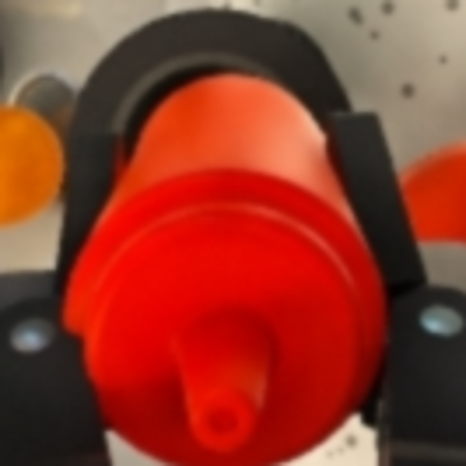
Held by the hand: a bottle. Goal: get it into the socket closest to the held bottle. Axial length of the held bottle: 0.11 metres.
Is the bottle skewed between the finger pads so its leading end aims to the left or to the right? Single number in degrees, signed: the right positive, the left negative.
-1.6
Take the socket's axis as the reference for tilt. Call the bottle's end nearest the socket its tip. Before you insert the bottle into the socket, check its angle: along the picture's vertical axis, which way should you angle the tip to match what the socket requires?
Down
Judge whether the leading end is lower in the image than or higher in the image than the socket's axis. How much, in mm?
0.5 mm lower
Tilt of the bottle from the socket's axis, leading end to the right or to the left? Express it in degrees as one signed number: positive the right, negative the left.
-0.3
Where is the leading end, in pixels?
[231, 166]
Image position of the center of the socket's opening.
[214, 155]
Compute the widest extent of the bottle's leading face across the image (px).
189
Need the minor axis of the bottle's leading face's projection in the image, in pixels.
182
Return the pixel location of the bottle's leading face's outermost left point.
[136, 167]
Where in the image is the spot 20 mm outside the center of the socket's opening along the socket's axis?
[218, 165]
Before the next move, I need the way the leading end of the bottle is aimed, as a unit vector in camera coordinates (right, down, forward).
[-0.09, -0.15, 0.98]
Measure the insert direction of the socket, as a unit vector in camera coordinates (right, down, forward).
[-0.09, -0.03, 1.00]
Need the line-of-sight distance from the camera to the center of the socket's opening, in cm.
22.4 cm
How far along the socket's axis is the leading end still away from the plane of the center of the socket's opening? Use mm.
Can't tell exactly when looking along the axis: about 1 to 24 mm. A look from the side would settle it.
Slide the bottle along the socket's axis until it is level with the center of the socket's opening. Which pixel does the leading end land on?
[226, 158]
